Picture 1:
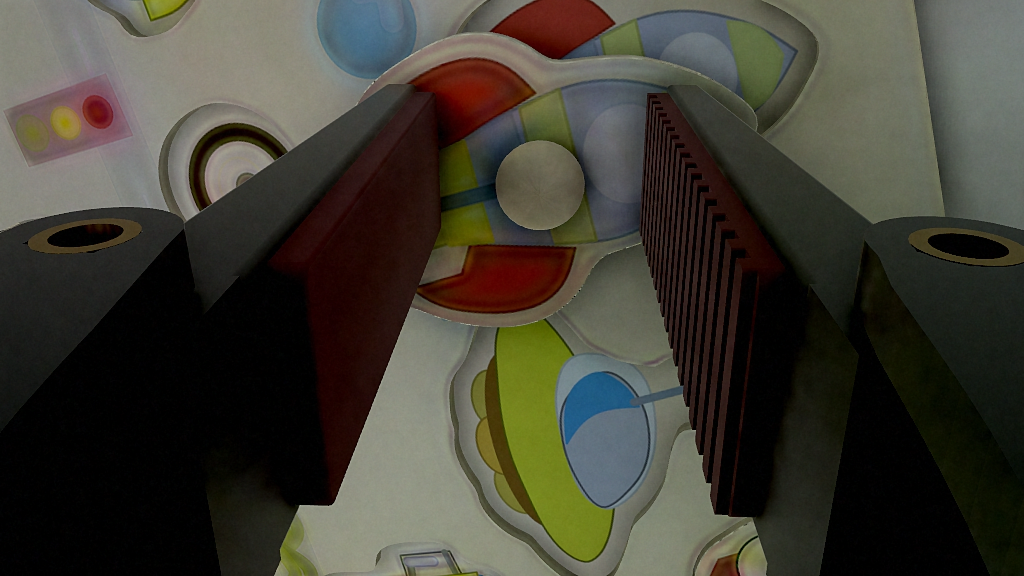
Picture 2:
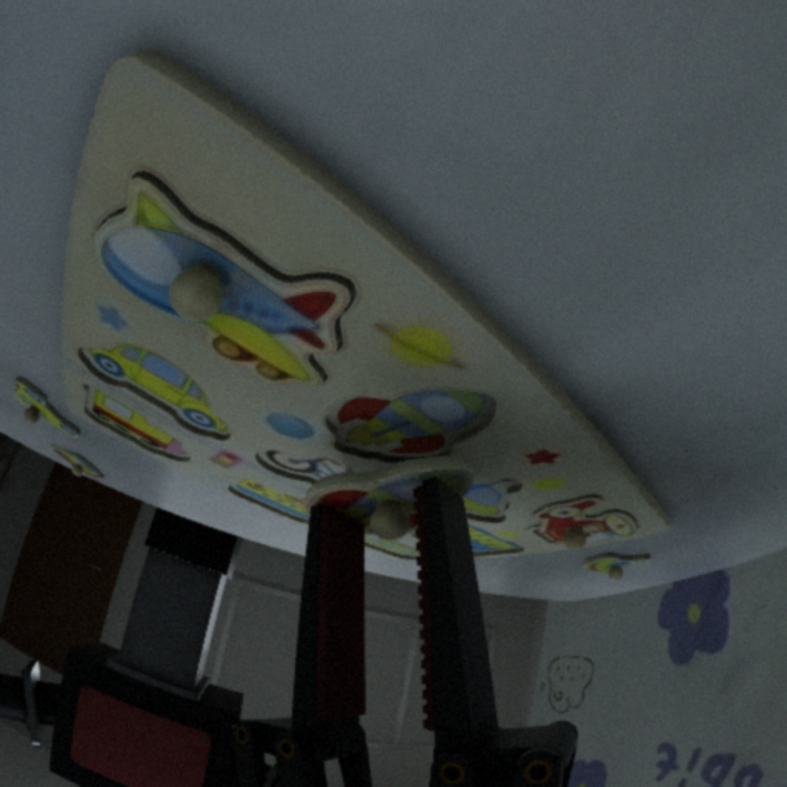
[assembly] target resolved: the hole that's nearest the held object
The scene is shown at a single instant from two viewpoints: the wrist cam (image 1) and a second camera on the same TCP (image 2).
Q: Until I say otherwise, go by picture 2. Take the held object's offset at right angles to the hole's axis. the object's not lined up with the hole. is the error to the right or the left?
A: to the left
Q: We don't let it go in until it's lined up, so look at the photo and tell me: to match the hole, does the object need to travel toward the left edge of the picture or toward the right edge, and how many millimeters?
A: Toward the right edge, 2.6 mm
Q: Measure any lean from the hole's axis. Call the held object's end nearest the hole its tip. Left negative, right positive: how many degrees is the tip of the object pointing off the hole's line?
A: -9°
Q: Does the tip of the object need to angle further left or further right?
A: Further right
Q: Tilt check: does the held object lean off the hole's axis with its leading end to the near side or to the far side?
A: far side
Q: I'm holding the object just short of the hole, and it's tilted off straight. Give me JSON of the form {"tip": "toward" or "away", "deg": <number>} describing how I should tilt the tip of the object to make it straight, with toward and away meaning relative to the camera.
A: {"tip": "toward", "deg": 6}
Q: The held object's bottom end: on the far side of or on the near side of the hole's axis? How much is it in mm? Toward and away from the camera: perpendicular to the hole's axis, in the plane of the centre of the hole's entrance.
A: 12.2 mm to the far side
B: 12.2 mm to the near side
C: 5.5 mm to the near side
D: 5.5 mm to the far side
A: A
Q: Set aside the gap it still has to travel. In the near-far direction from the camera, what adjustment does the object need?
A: Move it nearer the camera.
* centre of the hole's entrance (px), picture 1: (598, 105)
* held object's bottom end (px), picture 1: (522, 176)
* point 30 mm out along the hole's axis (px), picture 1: (568, 135)
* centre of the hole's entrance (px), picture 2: (403, 431)
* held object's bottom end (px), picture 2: (384, 496)
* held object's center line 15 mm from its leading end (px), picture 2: (384, 536)
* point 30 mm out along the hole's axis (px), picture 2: (389, 514)
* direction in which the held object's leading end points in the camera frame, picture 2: [0.00, -0.78, 0.63]
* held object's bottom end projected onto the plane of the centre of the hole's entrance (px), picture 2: (394, 445)
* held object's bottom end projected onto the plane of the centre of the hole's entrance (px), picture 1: (547, 152)
